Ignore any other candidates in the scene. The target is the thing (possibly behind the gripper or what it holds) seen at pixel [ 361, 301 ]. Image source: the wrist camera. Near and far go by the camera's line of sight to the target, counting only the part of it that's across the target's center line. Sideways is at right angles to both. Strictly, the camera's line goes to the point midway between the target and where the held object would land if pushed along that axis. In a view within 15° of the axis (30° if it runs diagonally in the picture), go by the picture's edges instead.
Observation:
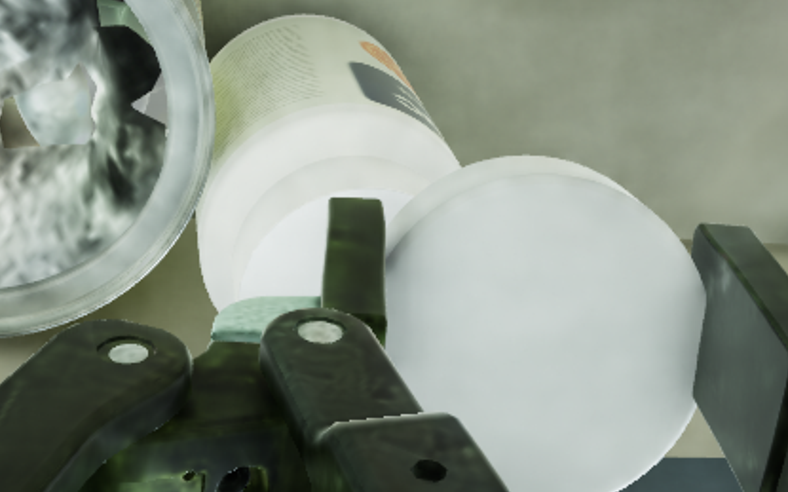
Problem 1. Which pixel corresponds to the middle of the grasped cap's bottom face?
(519, 315)

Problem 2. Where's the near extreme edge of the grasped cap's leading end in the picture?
(456, 167)

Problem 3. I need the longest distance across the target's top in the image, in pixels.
249 px

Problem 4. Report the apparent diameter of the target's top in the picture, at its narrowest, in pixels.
215 px

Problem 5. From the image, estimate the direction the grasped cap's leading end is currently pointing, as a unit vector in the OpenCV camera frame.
[-0.04, -0.15, 0.99]

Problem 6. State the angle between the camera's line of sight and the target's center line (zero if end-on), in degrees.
29°

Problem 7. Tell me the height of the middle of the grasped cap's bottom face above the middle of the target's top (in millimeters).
27 mm

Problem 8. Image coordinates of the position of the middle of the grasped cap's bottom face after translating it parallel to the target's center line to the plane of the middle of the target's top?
(473, 235)

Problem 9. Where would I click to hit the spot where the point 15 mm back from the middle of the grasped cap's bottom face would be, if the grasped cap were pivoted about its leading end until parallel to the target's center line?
(550, 369)

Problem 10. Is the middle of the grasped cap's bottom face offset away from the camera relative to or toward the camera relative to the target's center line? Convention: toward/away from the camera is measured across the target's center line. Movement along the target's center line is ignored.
toward

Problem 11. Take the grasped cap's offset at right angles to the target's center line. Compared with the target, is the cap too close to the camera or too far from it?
Too close

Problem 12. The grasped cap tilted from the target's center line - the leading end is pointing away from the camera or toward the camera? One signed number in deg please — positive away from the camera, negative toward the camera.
14

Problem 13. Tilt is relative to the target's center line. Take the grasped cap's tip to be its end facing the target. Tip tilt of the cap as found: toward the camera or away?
As found, the tip is tilted 14° away from the camera.

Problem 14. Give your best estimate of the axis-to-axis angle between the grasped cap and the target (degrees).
14°
